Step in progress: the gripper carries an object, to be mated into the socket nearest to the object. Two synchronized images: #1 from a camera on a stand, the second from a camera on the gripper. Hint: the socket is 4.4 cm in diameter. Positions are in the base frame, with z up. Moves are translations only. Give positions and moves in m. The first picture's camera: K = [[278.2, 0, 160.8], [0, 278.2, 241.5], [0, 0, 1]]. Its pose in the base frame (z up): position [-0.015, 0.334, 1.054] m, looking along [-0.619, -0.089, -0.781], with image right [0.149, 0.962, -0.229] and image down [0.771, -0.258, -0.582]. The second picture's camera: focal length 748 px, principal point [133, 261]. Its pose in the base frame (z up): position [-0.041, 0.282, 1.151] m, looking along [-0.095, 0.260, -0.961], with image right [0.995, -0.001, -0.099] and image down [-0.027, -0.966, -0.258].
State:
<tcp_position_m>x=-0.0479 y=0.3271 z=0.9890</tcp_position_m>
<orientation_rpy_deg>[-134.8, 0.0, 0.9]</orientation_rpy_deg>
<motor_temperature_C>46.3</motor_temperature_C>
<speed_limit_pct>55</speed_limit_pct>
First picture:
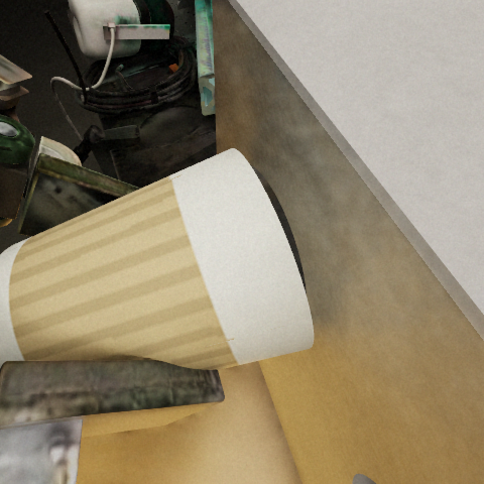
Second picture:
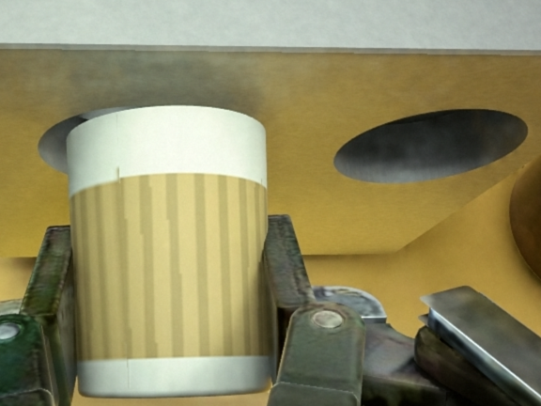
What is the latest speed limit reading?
55%

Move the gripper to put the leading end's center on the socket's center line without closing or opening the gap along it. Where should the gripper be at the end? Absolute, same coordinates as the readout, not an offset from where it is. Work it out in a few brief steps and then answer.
Now at x=-0.0479 y=0.3271 z=0.9890
Move by x=-0.0085 y=-0.0002 z=-0.0135
x: -0.0479 - 0.0085 = -0.0564
y: 0.3271 - 0.0002 = 0.3269
z: 0.9890 - 0.0135 = 0.9755
=> x=-0.0564 y=0.3269 z=0.9755
